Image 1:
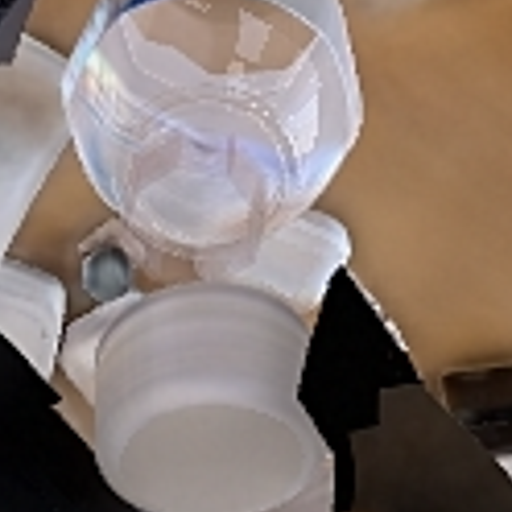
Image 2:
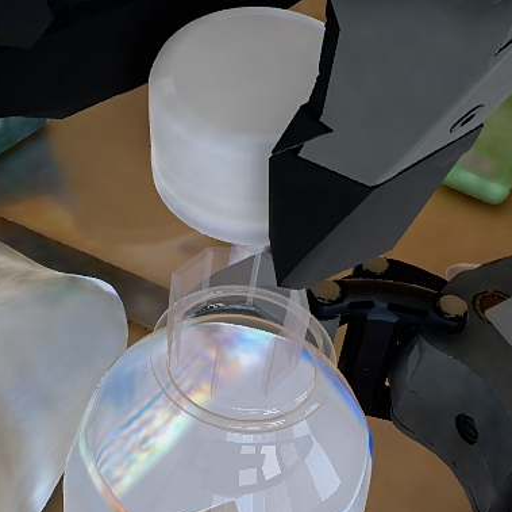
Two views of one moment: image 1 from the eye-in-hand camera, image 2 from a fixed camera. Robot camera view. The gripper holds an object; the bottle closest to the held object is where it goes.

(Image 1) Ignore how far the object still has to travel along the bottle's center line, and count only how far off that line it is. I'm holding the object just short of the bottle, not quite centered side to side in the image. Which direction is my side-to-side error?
Rightward.
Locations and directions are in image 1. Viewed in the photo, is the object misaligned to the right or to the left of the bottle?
Right
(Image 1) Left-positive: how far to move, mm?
3.9 mm
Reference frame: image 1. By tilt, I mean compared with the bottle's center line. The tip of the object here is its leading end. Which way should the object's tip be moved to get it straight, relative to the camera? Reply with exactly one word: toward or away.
away
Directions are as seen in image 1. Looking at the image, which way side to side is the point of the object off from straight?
Left
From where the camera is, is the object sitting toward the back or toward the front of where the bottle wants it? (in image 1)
back
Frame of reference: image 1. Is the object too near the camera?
No
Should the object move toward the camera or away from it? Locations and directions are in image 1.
toward
